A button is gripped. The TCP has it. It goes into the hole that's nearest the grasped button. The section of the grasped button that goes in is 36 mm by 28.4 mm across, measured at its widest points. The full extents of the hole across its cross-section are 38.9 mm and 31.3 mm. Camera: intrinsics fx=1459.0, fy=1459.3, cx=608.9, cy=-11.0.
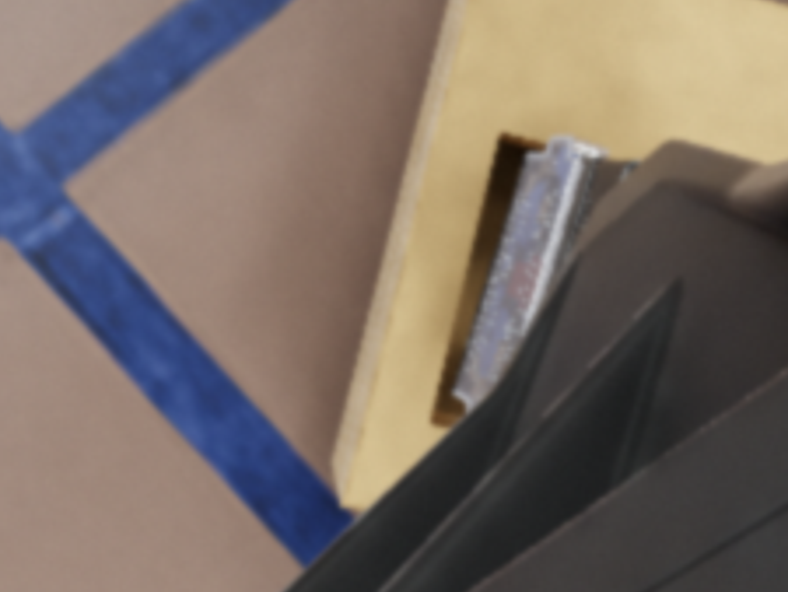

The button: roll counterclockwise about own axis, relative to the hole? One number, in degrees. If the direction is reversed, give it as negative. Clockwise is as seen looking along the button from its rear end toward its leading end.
-4
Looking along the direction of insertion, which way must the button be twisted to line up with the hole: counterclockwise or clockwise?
counterclockwise
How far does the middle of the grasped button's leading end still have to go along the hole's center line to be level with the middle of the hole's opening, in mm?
Unclear when looking along the axis: probably 0 to 21 mm. A side view would settle it.
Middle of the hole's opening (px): [578, 301]
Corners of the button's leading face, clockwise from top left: [527, 142], [717, 205], [647, 456], [447, 402]
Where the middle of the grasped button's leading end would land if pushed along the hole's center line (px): [578, 297]
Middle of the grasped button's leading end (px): [587, 300]
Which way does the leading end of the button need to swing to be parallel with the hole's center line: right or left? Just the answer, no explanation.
Right
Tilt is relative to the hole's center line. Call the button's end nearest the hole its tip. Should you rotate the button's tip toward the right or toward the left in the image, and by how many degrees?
Toward the right, 7°
